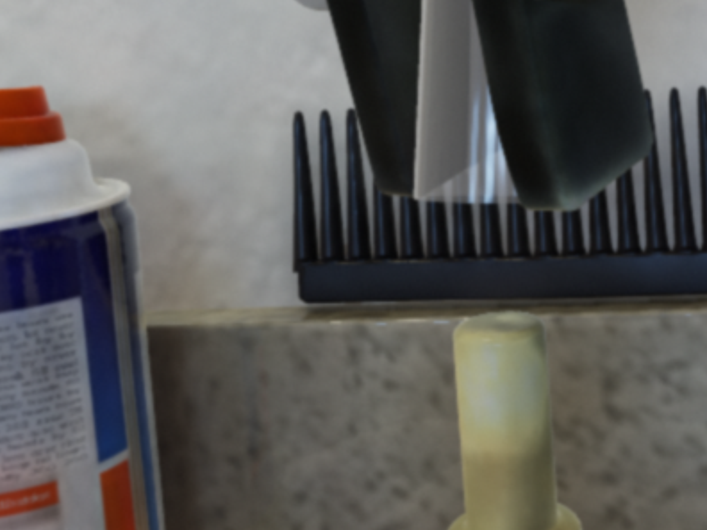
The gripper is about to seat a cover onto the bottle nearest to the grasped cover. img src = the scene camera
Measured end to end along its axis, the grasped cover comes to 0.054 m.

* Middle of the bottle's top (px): (498, 322)
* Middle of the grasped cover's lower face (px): (495, 199)
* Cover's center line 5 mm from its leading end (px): (495, 161)
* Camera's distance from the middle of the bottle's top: 14.5 cm
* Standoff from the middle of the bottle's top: 16 mm
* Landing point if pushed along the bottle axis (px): (503, 317)
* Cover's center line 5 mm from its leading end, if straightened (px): (492, 162)

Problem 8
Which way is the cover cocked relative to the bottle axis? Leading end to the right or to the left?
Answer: Left

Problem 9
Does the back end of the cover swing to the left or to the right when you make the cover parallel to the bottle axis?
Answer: Left

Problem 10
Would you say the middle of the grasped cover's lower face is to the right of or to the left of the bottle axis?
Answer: Right

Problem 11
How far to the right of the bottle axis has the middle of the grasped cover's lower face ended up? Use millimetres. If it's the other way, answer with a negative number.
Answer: 1

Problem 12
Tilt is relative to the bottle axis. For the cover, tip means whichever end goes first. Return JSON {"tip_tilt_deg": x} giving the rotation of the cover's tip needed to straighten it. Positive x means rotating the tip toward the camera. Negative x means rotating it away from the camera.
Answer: {"tip_tilt_deg": -8}

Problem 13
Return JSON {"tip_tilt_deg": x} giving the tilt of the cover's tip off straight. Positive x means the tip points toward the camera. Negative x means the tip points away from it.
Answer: {"tip_tilt_deg": 8}
